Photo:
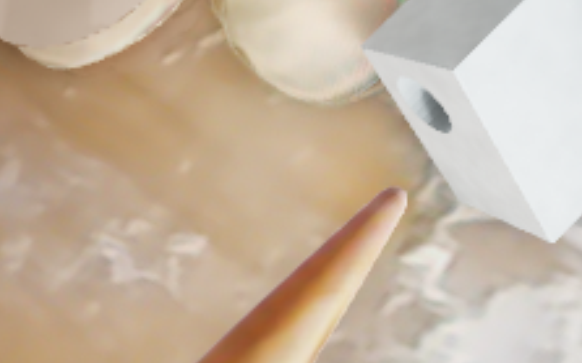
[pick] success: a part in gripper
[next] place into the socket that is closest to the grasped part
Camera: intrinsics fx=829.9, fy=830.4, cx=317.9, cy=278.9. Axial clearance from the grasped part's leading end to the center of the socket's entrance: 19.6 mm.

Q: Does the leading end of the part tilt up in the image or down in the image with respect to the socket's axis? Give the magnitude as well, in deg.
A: up, 5°
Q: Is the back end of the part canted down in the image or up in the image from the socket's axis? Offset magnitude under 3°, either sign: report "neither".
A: down
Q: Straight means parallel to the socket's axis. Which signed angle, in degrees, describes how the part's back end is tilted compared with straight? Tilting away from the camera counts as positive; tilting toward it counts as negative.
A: -10°
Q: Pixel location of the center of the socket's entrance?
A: [424, 105]
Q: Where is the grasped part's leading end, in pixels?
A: [400, 191]
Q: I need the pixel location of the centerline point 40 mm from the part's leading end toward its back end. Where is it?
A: [292, 323]
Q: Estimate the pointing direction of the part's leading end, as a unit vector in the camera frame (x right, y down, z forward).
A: [0.61, -0.74, 0.28]
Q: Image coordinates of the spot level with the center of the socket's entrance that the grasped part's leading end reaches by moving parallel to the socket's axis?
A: [459, 132]
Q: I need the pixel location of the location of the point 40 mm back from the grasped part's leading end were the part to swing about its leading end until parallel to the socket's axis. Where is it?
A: [277, 314]
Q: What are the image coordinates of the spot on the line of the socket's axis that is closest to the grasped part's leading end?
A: [366, 162]
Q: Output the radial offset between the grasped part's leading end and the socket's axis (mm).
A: 11 mm
